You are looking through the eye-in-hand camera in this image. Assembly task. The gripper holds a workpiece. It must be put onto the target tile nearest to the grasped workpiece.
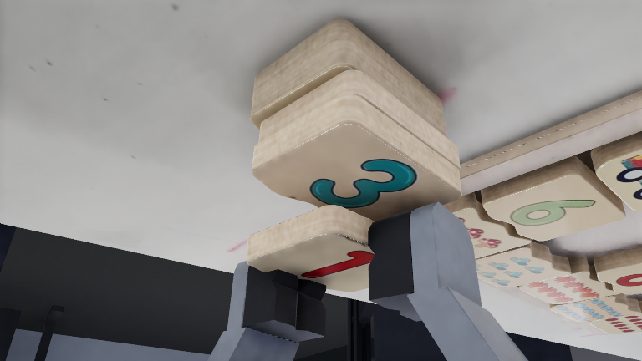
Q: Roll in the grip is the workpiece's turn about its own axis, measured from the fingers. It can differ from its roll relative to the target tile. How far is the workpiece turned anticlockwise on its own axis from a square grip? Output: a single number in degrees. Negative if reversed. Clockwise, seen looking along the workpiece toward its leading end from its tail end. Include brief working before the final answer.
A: Across its leading end, its midline runs from (295, 257) to (388, 226)
Square in the fingers, that would run from (291, 256) to (391, 228)
So it's rolled about 5° anticlockwise
So: 5
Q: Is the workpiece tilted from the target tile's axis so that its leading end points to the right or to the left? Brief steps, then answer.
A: Leading end at (338, 243)
10 mm back along its center line: (340, 286)
If it were straight, that would be at (337, 286)
The difference has a component of 2.0 px to the right
At about 4.59 px/mm, that's 2.0 / 4.59 = 0.4 mm
Its tail end leans asin(0.4 / 10) = 2° that way, so its leading end points to the left
So: Left
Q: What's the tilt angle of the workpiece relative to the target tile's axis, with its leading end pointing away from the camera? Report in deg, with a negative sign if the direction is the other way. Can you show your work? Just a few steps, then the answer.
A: If it were straight, the workpiece would be seen about 68° from end-on
It's seen about 70° from end-on
Its tail end leans 70 - 68 = 2° further from the camera, so its leading end points nearer to the camera
So: -2
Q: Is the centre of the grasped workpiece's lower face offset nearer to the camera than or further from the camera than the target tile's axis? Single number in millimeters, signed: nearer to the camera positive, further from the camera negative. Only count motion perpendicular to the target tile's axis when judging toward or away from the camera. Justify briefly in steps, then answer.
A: Leading end at (338, 243), target tile at (356, 187)
Gap along the axis ≈ 3.6 mm
Pushed straight on, it lands at (338, 229)
Its miss has a component of 41.6 px further from the camera
Scale that way ≈ 2.08 px/mm
Offset = 41.6 / 2.08 = 20.0 mm
So: -20.0
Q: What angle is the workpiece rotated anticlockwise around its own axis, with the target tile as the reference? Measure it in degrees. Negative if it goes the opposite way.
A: -1
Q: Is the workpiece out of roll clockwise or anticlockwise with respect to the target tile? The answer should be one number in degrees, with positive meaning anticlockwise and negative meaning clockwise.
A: -1
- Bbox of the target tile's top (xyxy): [256, 124, 459, 228]
